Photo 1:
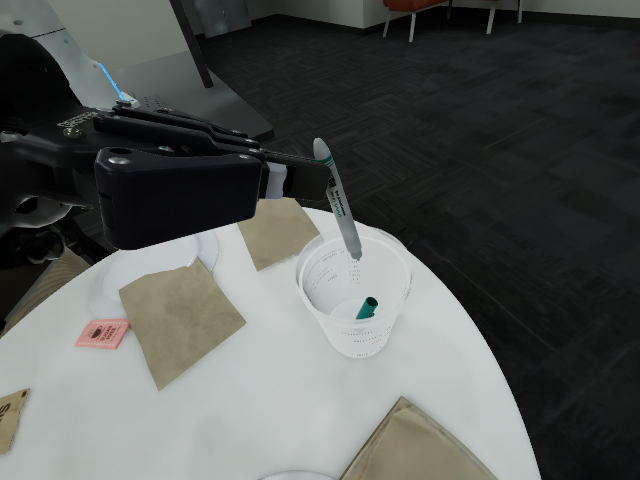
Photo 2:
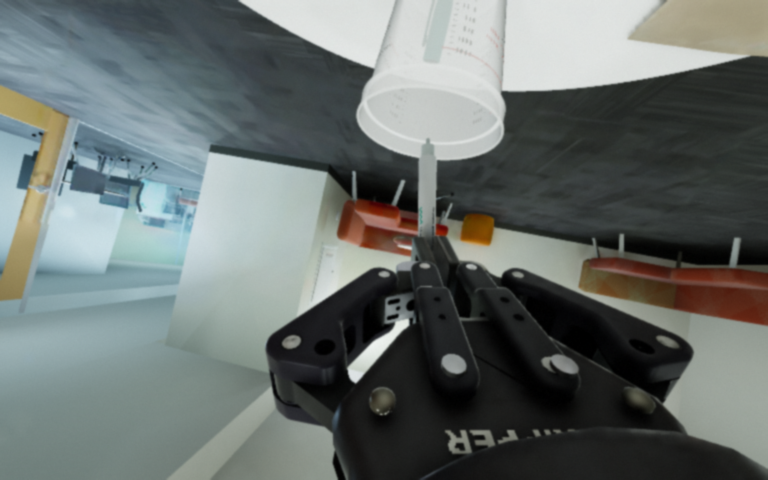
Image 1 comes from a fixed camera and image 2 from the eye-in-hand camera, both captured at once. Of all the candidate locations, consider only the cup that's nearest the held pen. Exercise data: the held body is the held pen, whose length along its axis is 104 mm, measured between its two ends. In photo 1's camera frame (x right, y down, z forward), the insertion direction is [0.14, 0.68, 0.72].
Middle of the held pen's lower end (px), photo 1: (358, 260)
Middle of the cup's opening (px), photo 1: (351, 266)
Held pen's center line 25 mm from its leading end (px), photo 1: (351, 238)
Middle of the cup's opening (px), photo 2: (426, 132)
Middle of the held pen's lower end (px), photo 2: (427, 138)
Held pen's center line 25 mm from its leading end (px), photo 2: (427, 172)
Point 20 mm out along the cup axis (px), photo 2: (421, 161)
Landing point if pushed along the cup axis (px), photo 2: (428, 137)
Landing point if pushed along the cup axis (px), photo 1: (358, 260)
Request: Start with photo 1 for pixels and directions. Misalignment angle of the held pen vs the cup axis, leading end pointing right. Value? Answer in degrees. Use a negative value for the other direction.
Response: 11
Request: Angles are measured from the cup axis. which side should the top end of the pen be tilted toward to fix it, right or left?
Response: right
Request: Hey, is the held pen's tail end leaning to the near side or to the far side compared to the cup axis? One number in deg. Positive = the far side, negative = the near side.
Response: 4
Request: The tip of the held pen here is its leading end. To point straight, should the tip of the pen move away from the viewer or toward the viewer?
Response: away
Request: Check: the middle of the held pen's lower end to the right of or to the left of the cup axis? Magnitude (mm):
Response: 5.6 mm right
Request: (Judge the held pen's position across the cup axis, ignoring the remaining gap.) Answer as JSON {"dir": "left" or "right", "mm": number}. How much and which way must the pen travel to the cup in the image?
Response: {"dir": "left", "mm": 5.6}
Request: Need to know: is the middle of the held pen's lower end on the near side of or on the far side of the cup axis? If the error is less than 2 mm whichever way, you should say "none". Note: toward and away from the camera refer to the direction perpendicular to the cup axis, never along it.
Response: Far side
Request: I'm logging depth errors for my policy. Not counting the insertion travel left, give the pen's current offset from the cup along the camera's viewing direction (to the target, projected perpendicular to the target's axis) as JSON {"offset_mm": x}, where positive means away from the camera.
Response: {"offset_mm": 4.8}
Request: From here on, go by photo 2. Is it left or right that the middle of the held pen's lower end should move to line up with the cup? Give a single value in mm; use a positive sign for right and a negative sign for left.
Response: -1.5
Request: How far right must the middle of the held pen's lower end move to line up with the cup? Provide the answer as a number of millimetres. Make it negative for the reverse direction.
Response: -1.5
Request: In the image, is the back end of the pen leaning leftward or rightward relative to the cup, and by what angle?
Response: Rightward, 9°
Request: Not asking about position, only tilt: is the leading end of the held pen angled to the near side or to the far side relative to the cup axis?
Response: Far side
